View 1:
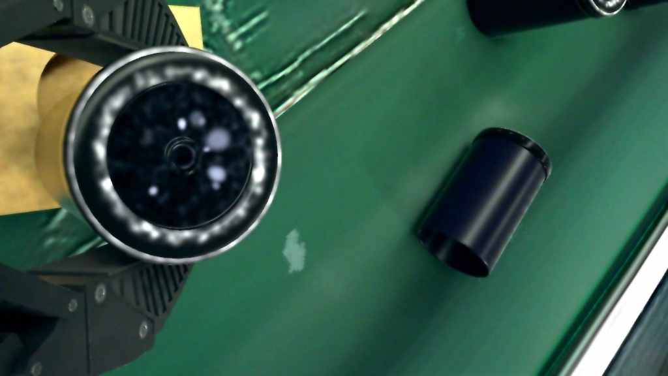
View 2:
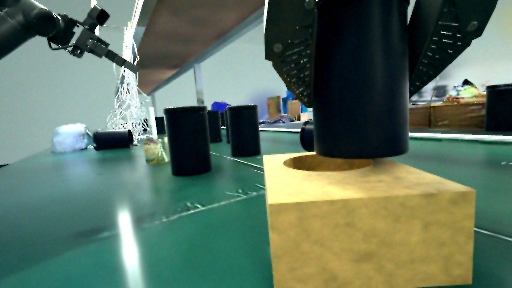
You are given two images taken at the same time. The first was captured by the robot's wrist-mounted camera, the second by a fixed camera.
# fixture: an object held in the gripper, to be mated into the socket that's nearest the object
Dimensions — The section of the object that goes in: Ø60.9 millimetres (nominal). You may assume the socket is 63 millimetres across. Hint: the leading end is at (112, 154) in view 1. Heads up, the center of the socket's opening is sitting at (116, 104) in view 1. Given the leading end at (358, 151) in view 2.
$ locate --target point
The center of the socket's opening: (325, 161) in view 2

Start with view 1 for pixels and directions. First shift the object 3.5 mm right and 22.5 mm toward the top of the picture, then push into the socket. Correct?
Yes. It's already straight, so go ahead.
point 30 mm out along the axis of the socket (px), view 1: (131, 100)
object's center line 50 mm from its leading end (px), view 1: (142, 155)
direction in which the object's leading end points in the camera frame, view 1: [-0.57, -0.06, 0.82]
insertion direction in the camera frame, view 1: [-0.56, -0.07, 0.83]
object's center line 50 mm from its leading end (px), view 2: (356, 79)
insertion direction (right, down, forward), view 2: [0.07, 0.99, 0.13]
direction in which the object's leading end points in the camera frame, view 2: [0.08, 0.99, 0.11]
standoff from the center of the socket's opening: 6.9 mm
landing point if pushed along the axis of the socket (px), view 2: (359, 160)
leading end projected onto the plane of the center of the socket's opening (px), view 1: (109, 154)
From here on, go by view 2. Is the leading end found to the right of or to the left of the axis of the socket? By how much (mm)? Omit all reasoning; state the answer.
right, 22.7 mm
